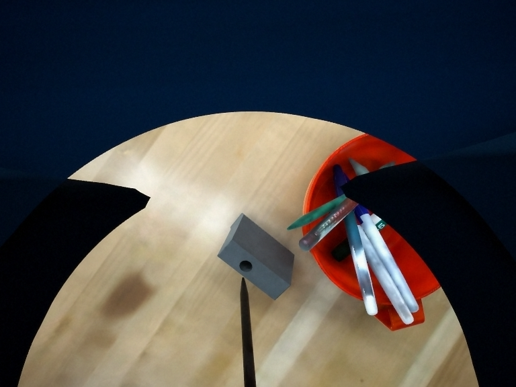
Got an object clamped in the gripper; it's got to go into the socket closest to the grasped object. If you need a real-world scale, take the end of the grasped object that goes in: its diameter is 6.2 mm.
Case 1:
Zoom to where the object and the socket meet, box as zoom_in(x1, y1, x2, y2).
zoom_in(190, 220, 290, 320)
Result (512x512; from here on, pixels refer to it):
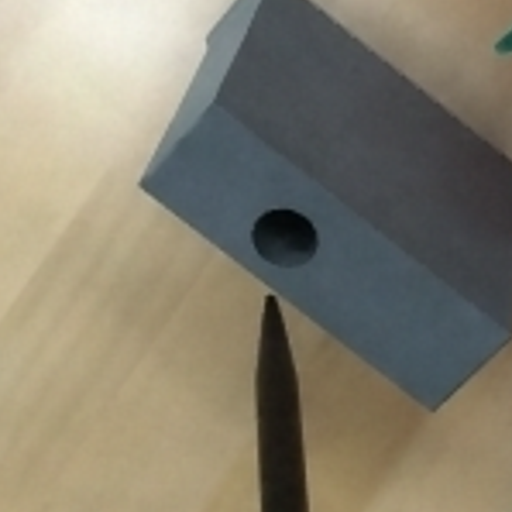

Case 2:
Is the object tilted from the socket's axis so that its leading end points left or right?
left

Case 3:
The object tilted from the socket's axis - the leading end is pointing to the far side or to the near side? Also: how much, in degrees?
far side, 4°

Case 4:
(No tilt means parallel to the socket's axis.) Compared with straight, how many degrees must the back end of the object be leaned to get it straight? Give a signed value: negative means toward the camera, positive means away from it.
+4°

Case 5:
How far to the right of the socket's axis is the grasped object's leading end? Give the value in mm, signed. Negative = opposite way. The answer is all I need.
1

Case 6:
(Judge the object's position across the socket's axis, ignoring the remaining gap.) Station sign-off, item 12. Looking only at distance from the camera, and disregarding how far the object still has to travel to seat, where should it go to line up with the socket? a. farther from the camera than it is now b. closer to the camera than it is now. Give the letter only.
b

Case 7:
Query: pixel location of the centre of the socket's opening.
(285, 238)

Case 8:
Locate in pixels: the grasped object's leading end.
(270, 298)

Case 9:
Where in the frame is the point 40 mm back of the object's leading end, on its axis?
(282, 472)

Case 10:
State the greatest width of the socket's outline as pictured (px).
68 px

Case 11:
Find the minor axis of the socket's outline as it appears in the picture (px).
57 px

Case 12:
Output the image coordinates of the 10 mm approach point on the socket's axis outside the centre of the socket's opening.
(272, 273)

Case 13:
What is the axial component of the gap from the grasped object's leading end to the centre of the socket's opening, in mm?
12 mm

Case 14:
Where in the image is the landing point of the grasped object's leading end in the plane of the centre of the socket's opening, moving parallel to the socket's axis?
(285, 254)
